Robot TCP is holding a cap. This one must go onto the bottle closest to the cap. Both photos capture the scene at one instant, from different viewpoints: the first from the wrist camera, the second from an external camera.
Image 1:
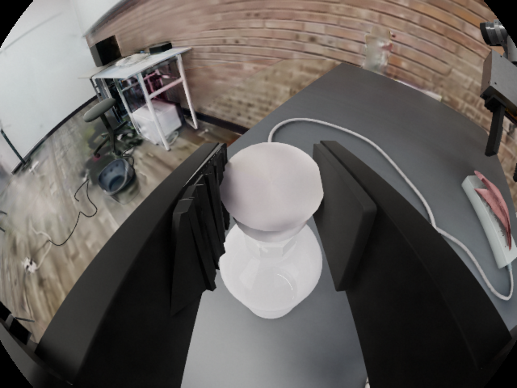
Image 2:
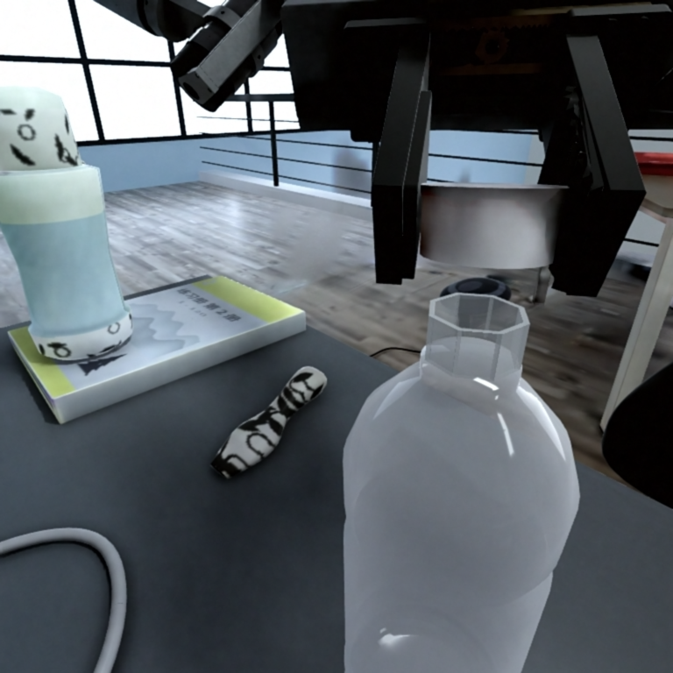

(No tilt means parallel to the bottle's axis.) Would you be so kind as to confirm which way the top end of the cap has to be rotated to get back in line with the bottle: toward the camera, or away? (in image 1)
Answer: Away

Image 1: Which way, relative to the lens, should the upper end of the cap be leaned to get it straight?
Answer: Away from the lens

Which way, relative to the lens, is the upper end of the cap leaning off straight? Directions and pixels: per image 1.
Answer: Toward the lens
